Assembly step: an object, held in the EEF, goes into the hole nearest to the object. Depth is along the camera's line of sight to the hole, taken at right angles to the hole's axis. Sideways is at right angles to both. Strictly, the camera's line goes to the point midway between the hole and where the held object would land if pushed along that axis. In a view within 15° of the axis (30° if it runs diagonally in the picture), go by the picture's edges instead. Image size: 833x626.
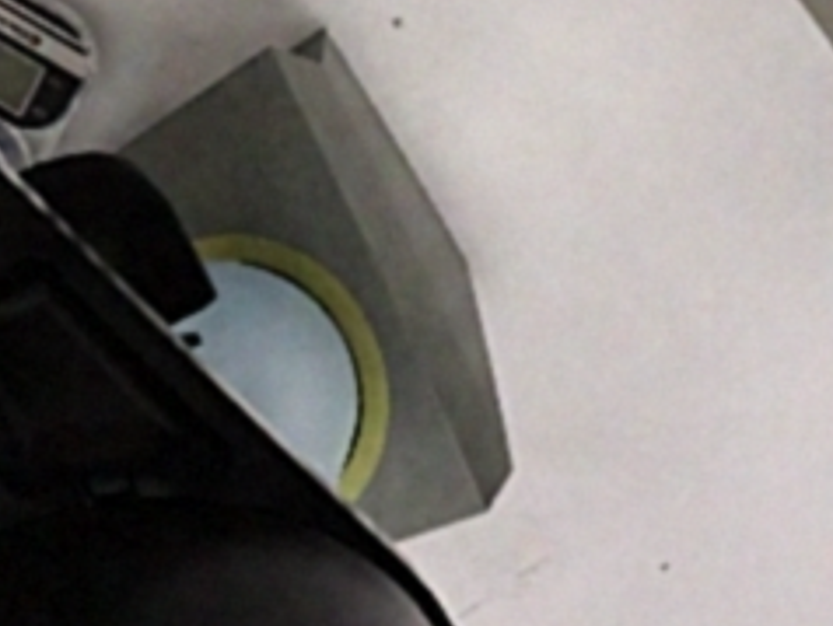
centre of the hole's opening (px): (235, 394)
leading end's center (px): (212, 402)
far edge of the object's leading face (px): (94, 461)
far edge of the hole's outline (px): (137, 434)
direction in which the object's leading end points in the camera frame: [0.15, -0.14, 0.98]
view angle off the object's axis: 19 deg
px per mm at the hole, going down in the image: 3.5
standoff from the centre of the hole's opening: 17.8 mm
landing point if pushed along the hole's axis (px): (245, 388)

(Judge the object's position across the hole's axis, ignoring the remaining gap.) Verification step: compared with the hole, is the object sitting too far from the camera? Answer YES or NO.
NO

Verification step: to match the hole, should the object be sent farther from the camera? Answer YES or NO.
YES

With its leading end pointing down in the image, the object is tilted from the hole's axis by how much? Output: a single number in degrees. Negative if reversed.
-12

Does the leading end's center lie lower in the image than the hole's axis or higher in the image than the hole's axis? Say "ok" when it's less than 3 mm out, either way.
ok

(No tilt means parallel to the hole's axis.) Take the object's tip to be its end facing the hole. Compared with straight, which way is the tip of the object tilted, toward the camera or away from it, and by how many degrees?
Away from the camera, 19°
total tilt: 22 deg
